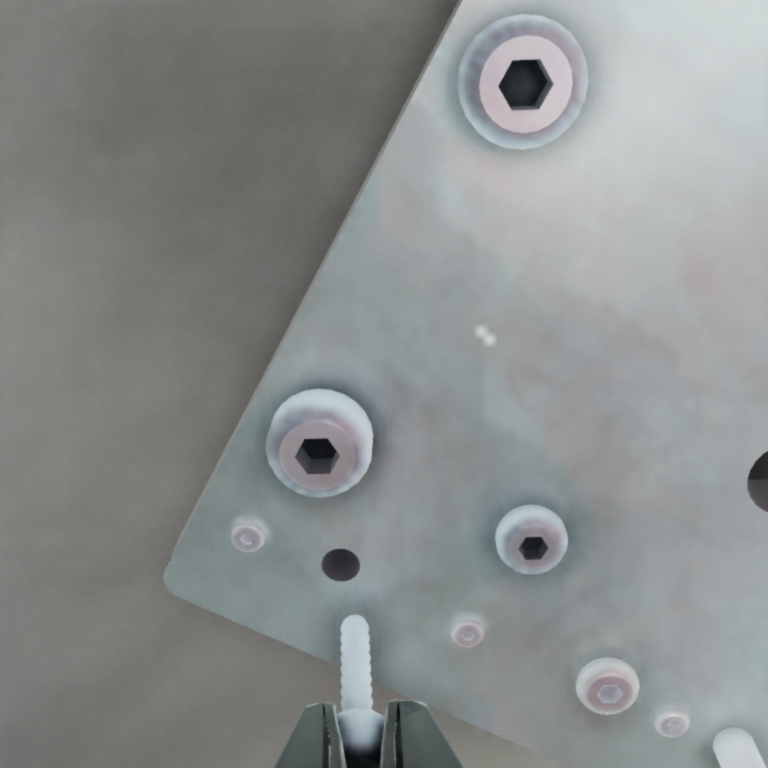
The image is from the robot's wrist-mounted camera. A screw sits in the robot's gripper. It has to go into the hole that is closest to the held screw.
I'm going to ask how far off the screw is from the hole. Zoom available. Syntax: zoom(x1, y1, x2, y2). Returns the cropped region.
zoom(170, 408, 530, 768)
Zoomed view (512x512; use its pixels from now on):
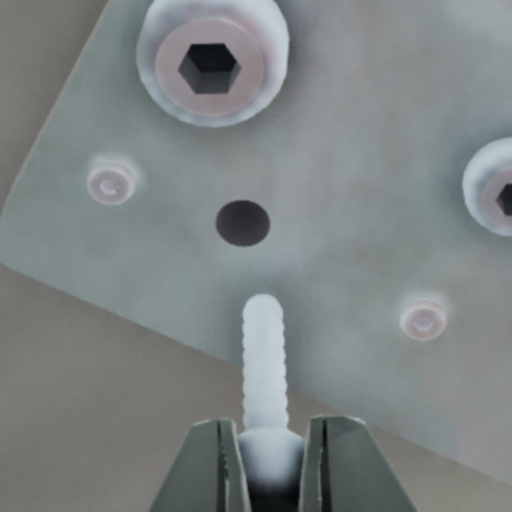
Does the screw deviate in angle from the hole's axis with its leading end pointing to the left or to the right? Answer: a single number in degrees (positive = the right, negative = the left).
-4
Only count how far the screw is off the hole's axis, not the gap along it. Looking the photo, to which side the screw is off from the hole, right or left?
Right
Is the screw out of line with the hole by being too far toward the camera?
No
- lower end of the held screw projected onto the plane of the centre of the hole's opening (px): [264, 291]
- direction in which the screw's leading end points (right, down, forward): [-0.05, -0.38, 0.92]
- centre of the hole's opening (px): [242, 223]
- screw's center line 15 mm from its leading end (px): [265, 425]
